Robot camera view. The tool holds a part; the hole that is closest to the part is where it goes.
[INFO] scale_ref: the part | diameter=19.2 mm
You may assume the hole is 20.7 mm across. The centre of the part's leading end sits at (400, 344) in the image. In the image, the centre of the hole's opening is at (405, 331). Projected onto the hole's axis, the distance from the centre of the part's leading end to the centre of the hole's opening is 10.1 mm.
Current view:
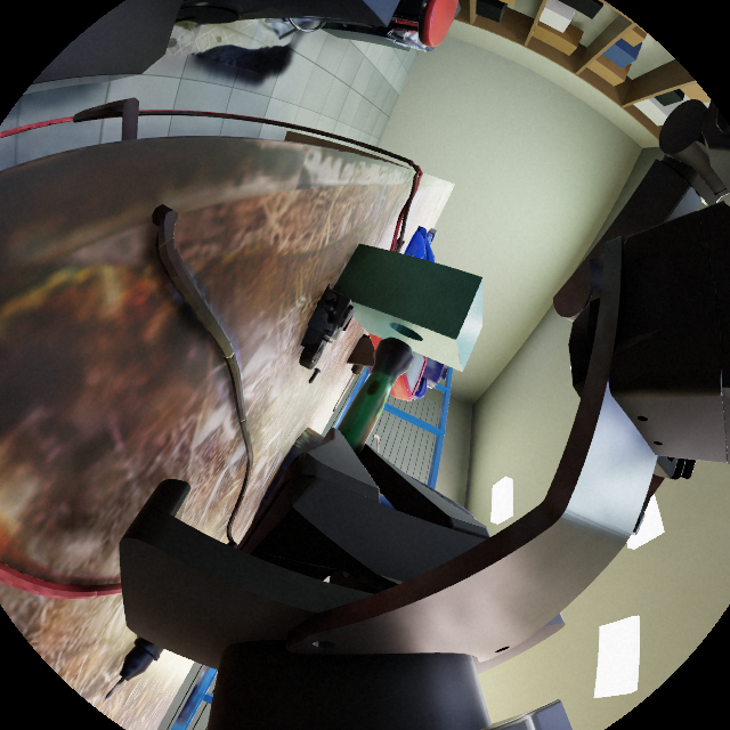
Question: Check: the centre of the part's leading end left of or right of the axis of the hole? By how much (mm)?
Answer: 0.1 mm right

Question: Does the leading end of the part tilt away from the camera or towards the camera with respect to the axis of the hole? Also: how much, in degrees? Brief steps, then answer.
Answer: If it were straight, the part would be seen about 79° from end-on
It's seen about 74° from end-on
Its tail end leans 79 - 74 = 5° towards the camera, so its leading end points away from the camera
=> 5° away
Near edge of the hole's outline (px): (407, 327)
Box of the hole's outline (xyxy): [388, 322, 423, 340]
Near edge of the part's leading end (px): (402, 339)
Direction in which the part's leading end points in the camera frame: [0.47, -0.87, 0.17]
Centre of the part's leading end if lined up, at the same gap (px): (397, 348)
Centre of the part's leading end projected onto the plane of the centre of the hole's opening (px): (408, 326)
